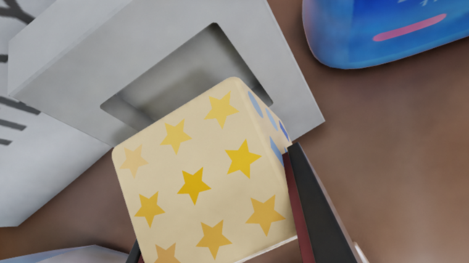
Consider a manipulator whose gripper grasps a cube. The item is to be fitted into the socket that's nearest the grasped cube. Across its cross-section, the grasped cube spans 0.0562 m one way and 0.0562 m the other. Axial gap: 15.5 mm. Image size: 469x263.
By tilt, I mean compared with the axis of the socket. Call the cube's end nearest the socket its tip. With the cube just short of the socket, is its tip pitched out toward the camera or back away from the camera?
Out toward the camera

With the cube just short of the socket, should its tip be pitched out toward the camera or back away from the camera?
Back away from the camera

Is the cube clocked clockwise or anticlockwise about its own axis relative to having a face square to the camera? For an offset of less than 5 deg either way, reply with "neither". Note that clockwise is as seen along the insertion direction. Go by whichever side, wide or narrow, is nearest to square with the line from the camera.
anticlockwise

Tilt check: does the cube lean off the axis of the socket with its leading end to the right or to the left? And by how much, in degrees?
left, 0.7 deg
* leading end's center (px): (206, 132)
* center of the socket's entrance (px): (197, 104)
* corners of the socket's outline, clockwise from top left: (97, 106), (215, 20), (274, 103), (186, 160)
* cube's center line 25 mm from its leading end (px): (227, 183)
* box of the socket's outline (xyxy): [97, 20, 274, 160]
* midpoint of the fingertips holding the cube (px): (231, 203)
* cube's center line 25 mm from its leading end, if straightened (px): (224, 178)
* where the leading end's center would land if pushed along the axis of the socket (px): (197, 106)
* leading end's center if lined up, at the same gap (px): (207, 130)
